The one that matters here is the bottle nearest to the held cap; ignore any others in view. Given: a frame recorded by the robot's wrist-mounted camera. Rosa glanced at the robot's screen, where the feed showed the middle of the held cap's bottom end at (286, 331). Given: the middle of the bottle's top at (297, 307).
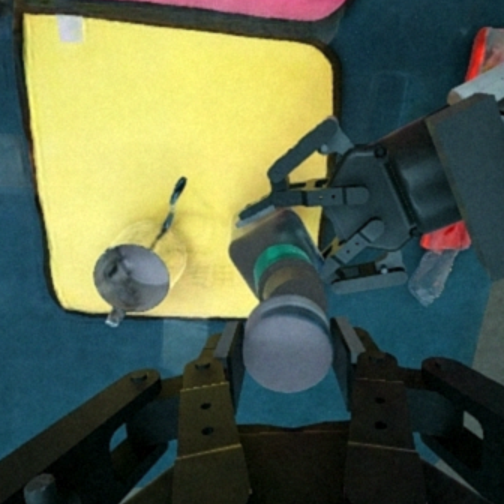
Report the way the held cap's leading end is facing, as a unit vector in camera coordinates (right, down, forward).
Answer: [0.02, -0.33, 0.94]
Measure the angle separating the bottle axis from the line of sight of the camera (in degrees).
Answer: 27
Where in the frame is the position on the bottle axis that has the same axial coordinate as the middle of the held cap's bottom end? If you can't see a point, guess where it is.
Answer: (302, 321)
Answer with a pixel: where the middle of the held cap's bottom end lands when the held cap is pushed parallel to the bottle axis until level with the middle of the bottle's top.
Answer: (283, 317)
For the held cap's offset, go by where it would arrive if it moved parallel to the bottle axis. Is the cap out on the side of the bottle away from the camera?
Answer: Yes
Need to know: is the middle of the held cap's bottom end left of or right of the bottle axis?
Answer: Left
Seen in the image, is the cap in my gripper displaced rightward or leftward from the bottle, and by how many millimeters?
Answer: Leftward, 8.4 mm
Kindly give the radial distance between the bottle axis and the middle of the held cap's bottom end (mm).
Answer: 8.9
